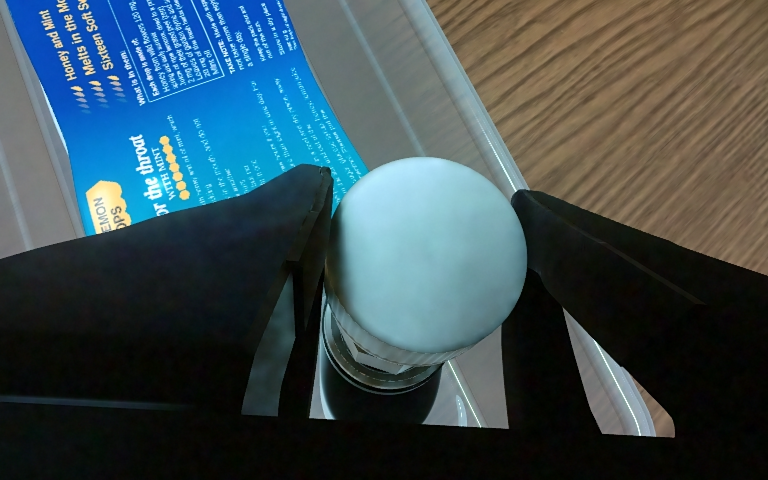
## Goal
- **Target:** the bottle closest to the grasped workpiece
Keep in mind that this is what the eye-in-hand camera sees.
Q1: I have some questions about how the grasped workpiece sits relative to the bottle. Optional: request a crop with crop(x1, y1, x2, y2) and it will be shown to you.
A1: crop(260, 150, 590, 480)
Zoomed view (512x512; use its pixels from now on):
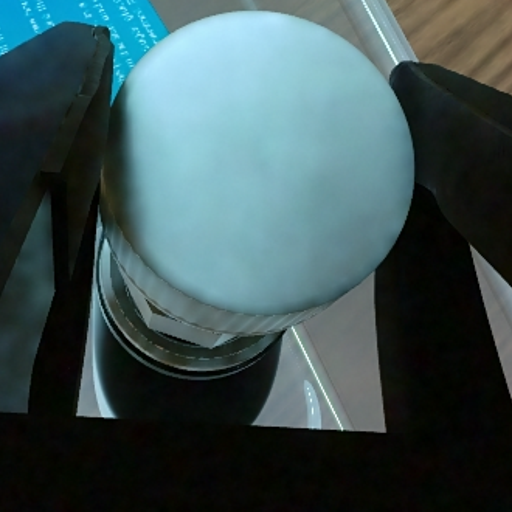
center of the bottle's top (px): [212, 243]
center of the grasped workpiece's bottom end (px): [239, 193]
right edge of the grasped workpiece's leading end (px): [377, 196]
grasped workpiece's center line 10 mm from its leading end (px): [252, 169]
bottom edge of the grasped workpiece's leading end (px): [240, 336]
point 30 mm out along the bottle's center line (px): [241, 177]
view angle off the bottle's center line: 14.7°
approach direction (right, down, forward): [-0.08, 0.33, 0.94]

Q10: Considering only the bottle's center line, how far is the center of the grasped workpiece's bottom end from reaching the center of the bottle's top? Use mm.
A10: Unclear when looking along the axis: probably 23 to 38 mm. A side view would help.
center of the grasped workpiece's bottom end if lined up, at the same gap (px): [241, 178]
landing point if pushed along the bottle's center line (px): [211, 255]

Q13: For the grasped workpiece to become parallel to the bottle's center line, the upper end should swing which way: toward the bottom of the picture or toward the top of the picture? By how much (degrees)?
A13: 3.1° up

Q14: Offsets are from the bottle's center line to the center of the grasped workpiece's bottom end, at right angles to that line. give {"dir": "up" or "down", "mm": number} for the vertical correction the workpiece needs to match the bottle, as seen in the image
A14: {"dir": "up", "mm": 1.6}

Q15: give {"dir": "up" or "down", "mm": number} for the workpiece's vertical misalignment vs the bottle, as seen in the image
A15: {"dir": "down", "mm": 1.6}
